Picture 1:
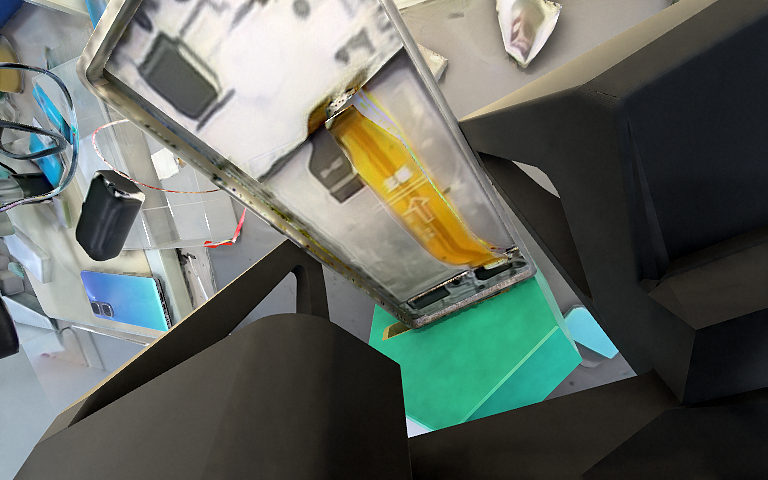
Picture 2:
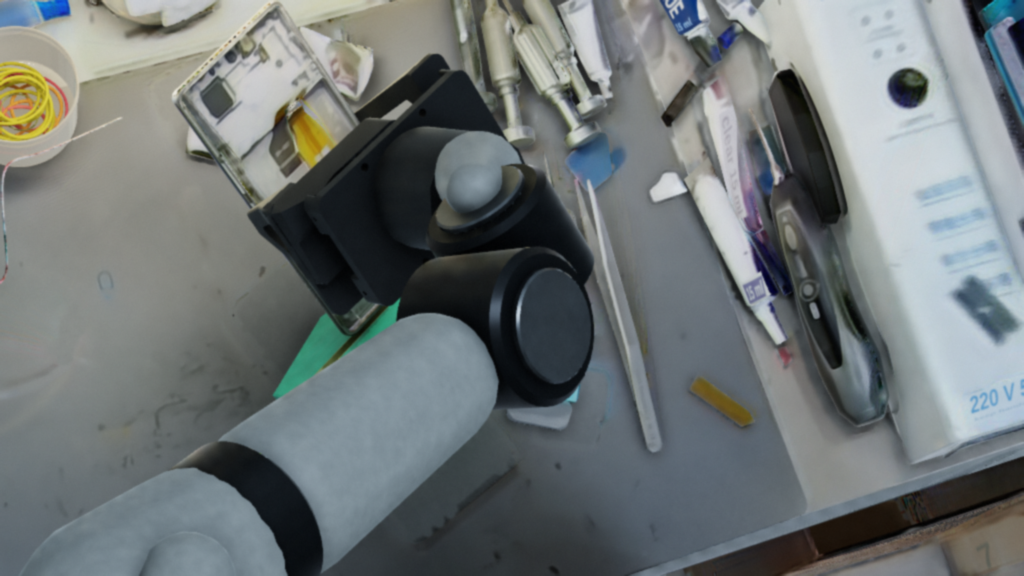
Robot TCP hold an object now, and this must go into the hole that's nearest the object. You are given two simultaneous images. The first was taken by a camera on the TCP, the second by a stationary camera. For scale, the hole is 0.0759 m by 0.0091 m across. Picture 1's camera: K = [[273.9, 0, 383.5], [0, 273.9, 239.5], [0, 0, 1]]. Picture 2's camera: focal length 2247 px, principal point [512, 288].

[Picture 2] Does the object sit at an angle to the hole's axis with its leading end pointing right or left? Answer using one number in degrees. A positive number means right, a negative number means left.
-5.4
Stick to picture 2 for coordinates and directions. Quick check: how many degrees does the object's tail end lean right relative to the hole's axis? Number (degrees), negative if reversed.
5.4
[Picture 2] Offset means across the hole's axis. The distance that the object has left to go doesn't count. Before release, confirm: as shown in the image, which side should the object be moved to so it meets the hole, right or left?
Left
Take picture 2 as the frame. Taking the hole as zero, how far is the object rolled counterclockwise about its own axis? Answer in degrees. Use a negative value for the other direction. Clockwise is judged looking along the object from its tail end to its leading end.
5.0
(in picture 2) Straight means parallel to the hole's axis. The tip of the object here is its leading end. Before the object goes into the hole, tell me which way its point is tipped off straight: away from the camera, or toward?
Away
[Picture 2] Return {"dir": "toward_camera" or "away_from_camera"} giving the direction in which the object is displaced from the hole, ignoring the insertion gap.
{"dir": "away_from_camera"}
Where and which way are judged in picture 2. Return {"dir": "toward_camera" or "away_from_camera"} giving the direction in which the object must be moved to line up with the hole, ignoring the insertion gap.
{"dir": "toward_camera"}
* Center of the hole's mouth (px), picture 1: [438, 311]
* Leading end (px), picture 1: [469, 301]
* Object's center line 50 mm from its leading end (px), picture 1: [420, 247]
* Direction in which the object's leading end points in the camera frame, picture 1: [0.60, 0.59, 0.54]
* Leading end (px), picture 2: [394, 291]
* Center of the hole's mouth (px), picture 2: [367, 324]
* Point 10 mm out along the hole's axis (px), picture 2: [355, 310]
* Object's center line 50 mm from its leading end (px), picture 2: [343, 219]
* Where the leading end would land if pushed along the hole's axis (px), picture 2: [397, 295]
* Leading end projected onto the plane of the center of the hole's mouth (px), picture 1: [472, 304]
